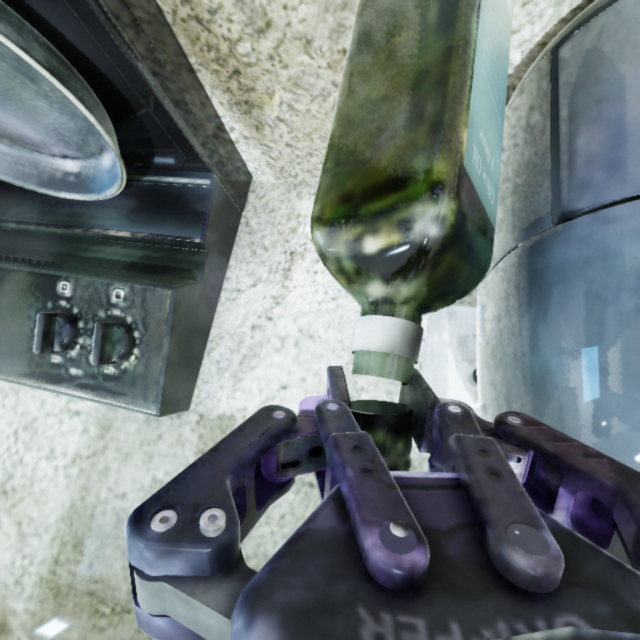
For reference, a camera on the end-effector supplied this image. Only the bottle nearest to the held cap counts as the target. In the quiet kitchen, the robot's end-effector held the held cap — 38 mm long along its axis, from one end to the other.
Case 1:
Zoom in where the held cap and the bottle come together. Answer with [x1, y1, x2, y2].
[330, 340, 460, 470]
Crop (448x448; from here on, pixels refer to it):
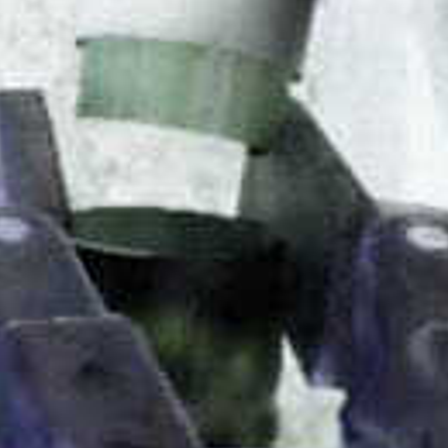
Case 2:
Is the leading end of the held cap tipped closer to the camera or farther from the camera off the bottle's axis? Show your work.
If it were straight, the held cap would be seen about 89° from end-on
It's seen about 101° from end-on
Its rear end leans 101 - 89 = 12° farther from the camera, so its leading end points closer to the camera
=> Closer
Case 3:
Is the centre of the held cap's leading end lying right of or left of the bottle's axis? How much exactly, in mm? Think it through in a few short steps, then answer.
Leading end at (159, 228), bottle at (174, 139)
Gap along the axis ≈ 11.8 mm
Pushed straight on, it lands at (173, 135)
Its miss has a component of 1.6 px left
Scale that way ≈ 7.85 px/mm
Offset = 1.6 / 7.85 = 0.2 mm
=> 0.2 mm left
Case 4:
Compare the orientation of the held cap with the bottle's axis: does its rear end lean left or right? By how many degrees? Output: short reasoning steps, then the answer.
Leading end at (159, 228)
10 mm back along its center line: (157, 309)
If it were straight, that would be at (147, 310)
The difference has a component of 9.8 px right
At about 8.22 px/mm, that's 9.8 / 8.22 = 1.2 mm
Its rear end leans asin(1.2 / 10) = 7° that way, so its leading end points left
=> 7 degrees right
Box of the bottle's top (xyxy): [72, 118, 281, 160]
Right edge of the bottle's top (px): (280, 158)
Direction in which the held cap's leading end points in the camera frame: [0.04, -1.00, 0.03]
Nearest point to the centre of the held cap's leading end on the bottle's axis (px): (161, 230)
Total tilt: 15 degrees
